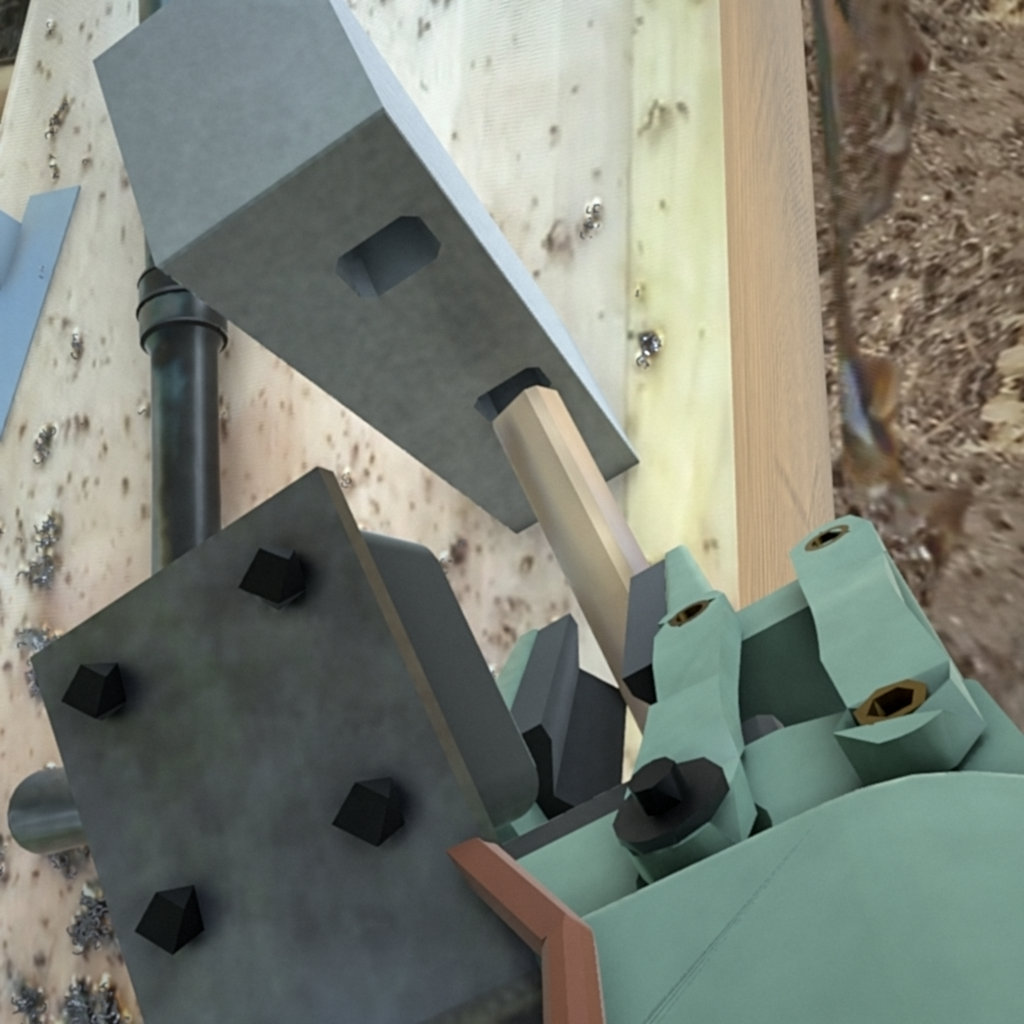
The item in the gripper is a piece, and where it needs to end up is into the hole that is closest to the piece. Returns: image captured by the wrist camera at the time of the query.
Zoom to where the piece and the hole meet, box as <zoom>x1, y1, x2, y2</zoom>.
<zoom>310, 230, 720, 640</zoom>
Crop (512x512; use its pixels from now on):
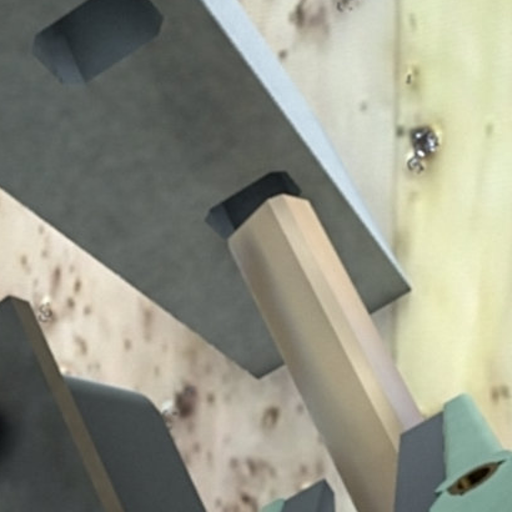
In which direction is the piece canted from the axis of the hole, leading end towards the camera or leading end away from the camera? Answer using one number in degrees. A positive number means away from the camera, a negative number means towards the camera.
-0.3
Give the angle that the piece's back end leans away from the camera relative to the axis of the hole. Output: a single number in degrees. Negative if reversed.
0.3
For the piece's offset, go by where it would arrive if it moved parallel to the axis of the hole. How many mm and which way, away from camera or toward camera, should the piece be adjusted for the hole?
4 mm away from the camera.
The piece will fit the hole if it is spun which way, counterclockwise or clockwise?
clockwise
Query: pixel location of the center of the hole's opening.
[253, 205]
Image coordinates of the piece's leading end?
[268, 224]
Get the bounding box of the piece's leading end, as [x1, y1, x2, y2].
[221, 192, 315, 253]
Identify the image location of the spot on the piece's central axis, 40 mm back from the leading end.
[363, 411]
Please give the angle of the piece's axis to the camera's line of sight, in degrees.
59.7 degrees
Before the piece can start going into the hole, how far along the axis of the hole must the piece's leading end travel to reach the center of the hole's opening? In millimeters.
7 mm
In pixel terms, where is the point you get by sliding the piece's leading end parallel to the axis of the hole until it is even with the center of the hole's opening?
[253, 193]
